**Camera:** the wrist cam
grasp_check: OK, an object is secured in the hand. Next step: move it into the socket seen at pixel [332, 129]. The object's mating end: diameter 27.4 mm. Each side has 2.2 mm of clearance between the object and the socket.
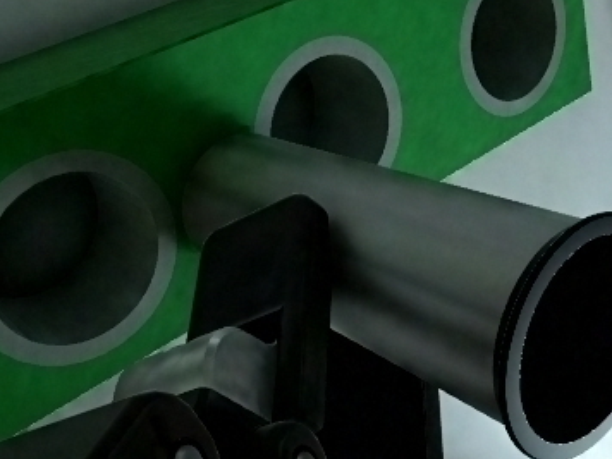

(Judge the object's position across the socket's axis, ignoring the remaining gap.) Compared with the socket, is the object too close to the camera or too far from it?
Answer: Too close

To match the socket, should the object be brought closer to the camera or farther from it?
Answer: Farther

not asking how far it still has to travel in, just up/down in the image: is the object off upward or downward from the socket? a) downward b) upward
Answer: a
